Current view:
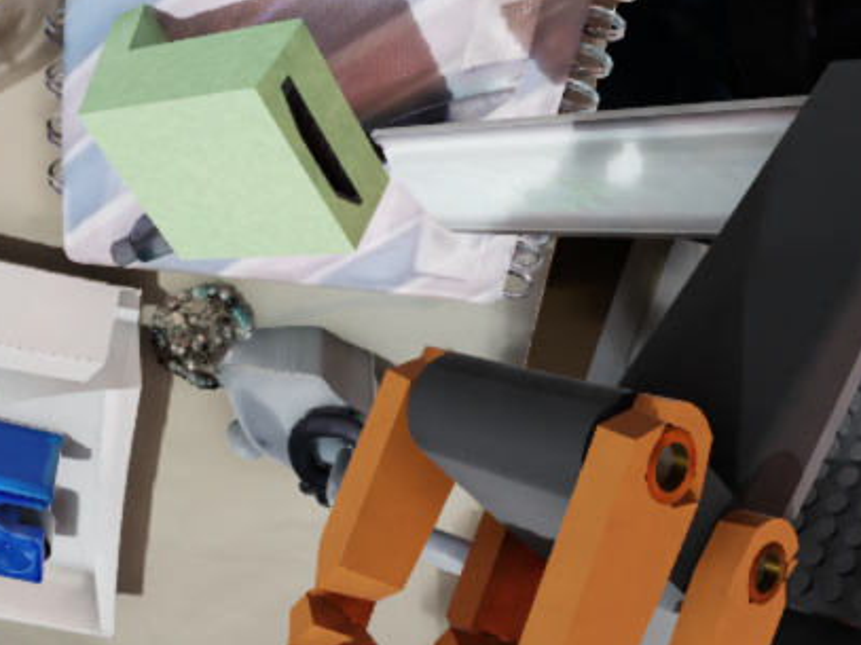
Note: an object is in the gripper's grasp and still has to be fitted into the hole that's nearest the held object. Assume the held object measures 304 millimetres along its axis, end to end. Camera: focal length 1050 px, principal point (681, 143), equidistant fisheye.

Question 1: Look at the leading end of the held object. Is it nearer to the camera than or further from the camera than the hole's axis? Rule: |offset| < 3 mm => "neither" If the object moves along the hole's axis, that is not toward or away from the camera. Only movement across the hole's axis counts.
Nearer
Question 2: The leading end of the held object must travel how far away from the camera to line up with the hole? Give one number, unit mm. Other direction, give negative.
+7.2
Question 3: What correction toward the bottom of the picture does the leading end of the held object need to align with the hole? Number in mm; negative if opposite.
-9.8
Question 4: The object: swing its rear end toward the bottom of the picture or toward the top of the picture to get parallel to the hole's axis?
Up
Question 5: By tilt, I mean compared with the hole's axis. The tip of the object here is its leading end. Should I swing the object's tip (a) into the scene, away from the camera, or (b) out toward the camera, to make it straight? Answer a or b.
b
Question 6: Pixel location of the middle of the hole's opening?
(320, 150)
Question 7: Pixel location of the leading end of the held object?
(412, 186)
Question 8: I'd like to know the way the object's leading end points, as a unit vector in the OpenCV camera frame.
[-0.80, 0.04, 0.59]
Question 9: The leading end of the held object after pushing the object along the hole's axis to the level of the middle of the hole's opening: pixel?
(306, 194)
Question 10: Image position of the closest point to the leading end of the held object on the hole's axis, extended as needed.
(425, 139)
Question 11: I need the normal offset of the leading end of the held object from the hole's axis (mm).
12.1 mm
